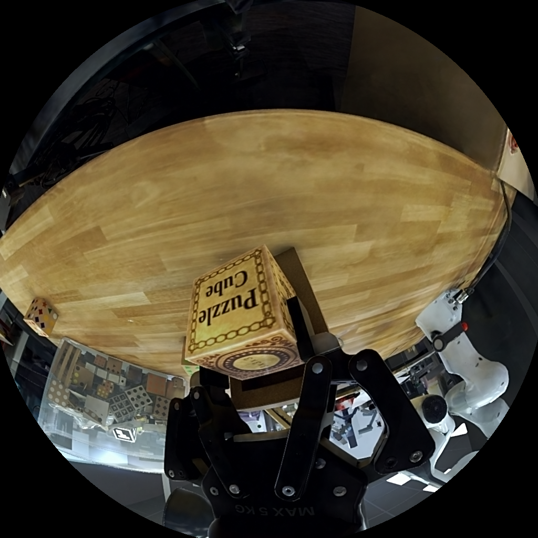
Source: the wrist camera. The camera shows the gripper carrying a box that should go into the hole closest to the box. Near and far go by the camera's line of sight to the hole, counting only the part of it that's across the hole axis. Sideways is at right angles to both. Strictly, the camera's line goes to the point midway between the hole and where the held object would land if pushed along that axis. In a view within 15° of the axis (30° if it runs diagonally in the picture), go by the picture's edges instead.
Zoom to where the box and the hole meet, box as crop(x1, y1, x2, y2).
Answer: crop(210, 230, 390, 410)
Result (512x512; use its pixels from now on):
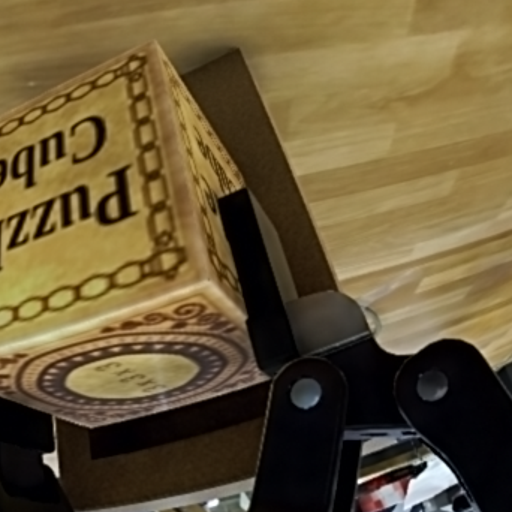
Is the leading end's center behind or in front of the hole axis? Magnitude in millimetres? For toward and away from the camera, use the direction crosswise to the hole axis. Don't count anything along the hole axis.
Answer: 0 mm
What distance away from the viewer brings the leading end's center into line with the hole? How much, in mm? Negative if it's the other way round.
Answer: 0
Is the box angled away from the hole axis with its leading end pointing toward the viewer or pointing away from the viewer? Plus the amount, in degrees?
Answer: 1 degree away
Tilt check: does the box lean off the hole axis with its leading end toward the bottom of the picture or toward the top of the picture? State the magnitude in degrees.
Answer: 0 degrees
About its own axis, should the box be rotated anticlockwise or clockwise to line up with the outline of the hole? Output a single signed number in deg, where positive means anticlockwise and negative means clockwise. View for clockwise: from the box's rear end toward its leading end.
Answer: +1
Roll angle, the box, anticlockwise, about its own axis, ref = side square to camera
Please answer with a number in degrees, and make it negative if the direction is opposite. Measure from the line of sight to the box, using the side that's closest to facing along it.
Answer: -36
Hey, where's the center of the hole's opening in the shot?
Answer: x=169, y=334
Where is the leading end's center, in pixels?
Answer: x=170, y=300
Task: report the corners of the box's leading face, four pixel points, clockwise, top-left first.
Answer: x=75, y=244, x=242, y=176, x=301, y=368, x=90, y=428
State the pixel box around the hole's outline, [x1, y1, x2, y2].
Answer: [75, 209, 299, 460]
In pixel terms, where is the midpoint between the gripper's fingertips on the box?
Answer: x=115, y=250
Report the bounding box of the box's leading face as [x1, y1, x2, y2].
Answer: [75, 176, 301, 428]
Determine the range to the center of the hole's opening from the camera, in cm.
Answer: 16.0 cm
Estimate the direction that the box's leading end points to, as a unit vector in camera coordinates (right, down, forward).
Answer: [0.43, 0.61, 0.67]
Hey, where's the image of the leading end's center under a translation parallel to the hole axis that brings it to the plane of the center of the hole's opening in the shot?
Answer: x=186, y=313
